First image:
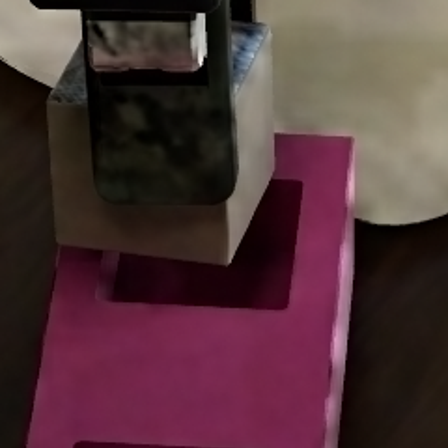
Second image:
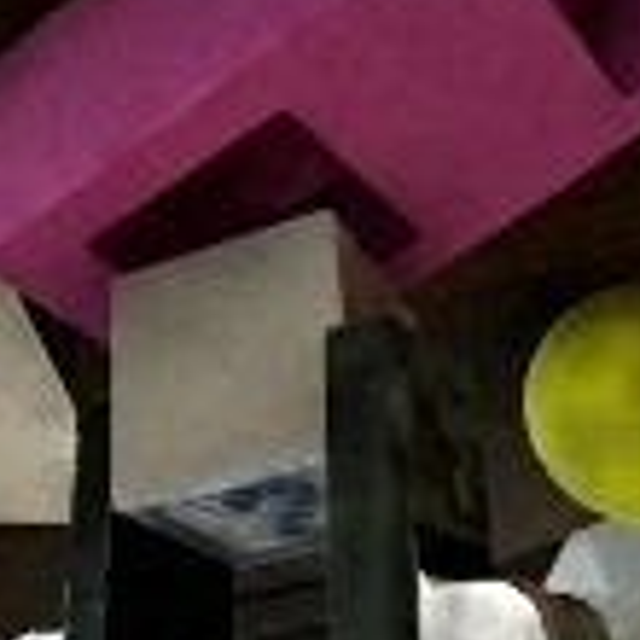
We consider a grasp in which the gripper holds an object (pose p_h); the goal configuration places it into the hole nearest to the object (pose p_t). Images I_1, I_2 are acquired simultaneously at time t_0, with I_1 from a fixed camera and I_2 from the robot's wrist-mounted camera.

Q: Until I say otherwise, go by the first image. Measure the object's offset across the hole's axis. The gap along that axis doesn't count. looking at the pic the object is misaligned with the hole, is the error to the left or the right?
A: to the left
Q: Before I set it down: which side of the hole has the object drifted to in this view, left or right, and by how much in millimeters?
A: Left, 5.1 millimeters
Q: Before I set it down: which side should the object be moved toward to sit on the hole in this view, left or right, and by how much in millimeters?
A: Right, 5.1 millimeters
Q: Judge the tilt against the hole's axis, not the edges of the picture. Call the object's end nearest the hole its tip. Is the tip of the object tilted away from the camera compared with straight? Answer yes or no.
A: no
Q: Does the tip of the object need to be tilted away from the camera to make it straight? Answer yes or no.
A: yes
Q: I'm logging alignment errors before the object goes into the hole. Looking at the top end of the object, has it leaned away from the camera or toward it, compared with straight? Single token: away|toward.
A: away
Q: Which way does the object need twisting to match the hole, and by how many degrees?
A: Counterclockwise, 10°
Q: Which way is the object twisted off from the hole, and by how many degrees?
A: Clockwise, 10°
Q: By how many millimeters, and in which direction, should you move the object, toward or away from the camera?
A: 4.2 mm toward the camera
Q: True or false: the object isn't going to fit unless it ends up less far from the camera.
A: True
